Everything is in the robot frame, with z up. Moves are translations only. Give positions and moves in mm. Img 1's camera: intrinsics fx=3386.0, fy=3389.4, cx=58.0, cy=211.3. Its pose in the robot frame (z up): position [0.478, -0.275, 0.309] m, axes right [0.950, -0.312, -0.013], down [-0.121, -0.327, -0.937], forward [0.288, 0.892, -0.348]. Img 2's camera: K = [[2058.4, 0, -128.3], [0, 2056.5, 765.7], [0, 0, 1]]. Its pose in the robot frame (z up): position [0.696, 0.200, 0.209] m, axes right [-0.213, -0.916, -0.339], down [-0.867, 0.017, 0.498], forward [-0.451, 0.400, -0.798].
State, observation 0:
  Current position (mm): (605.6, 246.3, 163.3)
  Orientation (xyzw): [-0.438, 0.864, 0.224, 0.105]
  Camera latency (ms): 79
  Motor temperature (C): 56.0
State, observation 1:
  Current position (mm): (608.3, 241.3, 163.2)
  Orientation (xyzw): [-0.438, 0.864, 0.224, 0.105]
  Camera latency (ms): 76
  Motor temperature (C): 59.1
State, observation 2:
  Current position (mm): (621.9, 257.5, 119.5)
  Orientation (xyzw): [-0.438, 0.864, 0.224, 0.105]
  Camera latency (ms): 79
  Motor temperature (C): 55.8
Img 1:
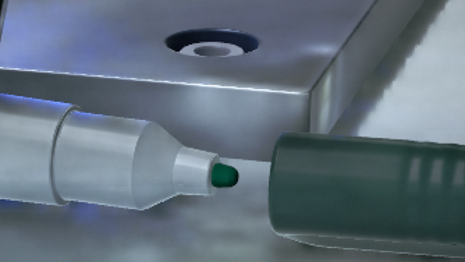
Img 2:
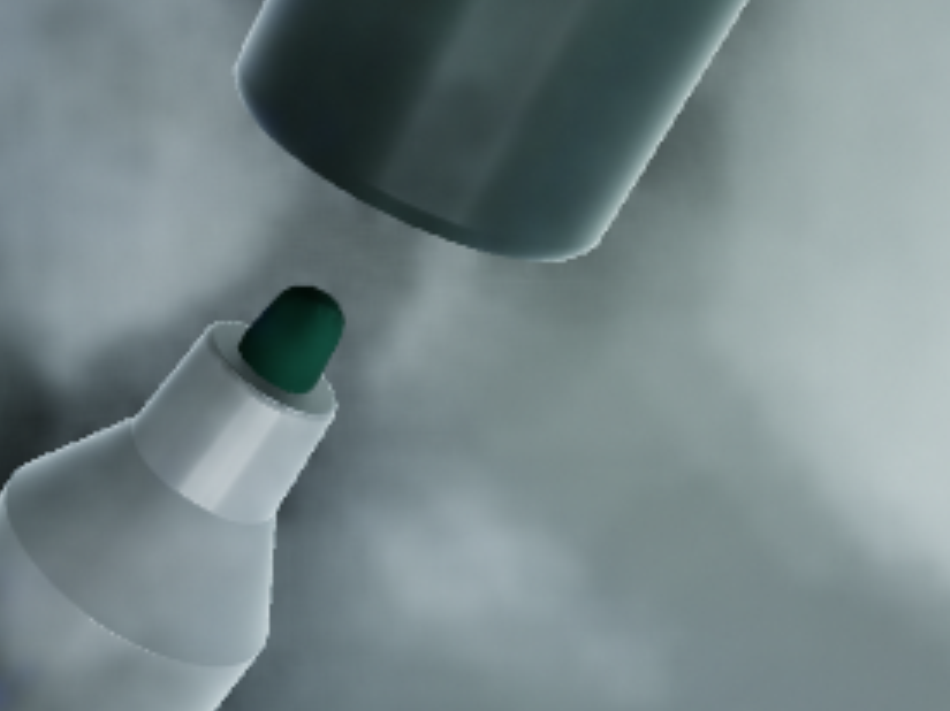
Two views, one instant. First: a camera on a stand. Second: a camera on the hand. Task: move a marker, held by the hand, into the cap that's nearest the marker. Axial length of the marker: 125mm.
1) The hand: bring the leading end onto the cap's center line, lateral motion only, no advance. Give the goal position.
(621.6, 257.1, 119.4)
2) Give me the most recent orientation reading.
[-0.438, 0.864, 0.224, 0.105]
